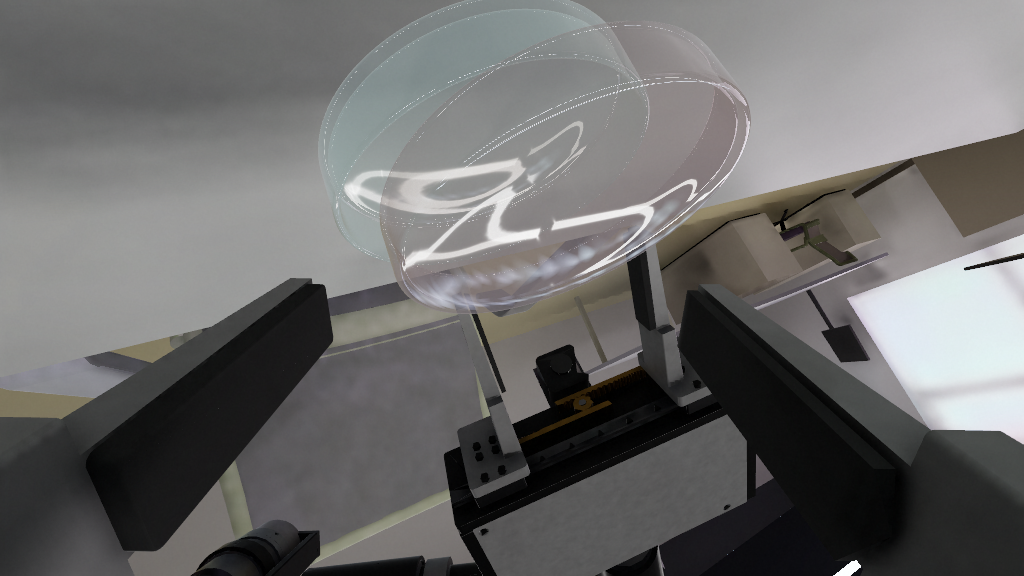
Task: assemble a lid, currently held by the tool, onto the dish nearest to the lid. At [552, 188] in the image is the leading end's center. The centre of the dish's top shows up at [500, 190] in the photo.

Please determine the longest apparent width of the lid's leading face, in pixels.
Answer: 377
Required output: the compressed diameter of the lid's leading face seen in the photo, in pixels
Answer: 201
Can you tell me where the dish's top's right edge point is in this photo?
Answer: [651, 119]
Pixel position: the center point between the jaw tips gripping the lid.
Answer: [552, 267]
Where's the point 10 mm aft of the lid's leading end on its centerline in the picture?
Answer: [565, 214]
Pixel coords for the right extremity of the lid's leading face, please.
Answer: [715, 108]
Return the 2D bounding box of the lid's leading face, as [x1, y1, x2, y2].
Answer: [378, 18, 718, 276]
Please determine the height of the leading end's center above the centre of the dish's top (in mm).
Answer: 5.4
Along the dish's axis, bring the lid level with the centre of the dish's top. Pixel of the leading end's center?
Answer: [545, 174]
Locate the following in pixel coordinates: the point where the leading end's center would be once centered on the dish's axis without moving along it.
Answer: [506, 205]
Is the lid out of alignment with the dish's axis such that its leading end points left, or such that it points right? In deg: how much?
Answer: 1 degree left
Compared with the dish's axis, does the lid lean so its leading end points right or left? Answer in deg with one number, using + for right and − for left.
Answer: -1
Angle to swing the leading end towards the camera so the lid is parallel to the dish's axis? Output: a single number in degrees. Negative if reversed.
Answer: 4
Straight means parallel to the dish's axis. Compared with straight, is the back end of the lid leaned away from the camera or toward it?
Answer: Toward the camera
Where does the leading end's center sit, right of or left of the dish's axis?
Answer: right
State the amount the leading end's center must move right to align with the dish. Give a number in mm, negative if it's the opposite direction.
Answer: -14.8
